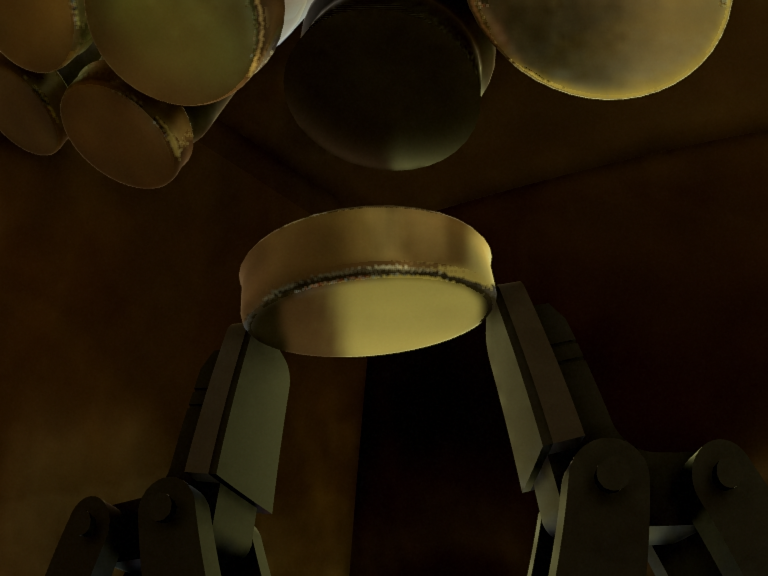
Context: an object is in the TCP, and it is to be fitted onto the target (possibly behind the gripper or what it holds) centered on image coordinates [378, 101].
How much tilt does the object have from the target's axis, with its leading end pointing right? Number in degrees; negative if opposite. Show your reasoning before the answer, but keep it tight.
Leading end at (366, 278)
10 mm back along its center line: (370, 324)
If it were straight, that would be at (356, 323)
The difference has a component of 14.5 px right
At about 5.13 px/mm, that's 14.5 / 5.13 = 2.8 mm
Its tail end leans asin(2.8 / 10) = 16° that way, so its leading end points left
Answer: -16
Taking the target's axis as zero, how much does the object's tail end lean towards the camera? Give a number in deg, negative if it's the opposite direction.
0
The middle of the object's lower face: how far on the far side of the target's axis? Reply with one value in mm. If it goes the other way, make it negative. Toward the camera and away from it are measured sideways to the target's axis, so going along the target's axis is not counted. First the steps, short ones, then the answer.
Leading end at (366, 278), target at (378, 101)
Gap along the axis ≈ 32.3 mm
Pushed straight on, it lands at (392, 167)
Its miss has a component of 60.5 px away from the camera
Scale that way ≈ 3.17 px/mm
Offset = 60.5 / 3.17 = 19.1 mm
Answer: +19.1
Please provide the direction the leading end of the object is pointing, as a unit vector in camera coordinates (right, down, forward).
[-0.10, -0.91, 0.40]
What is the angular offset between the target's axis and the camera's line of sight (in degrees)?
36°
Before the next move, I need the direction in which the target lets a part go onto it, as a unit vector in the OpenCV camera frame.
[0.18, -0.88, 0.45]
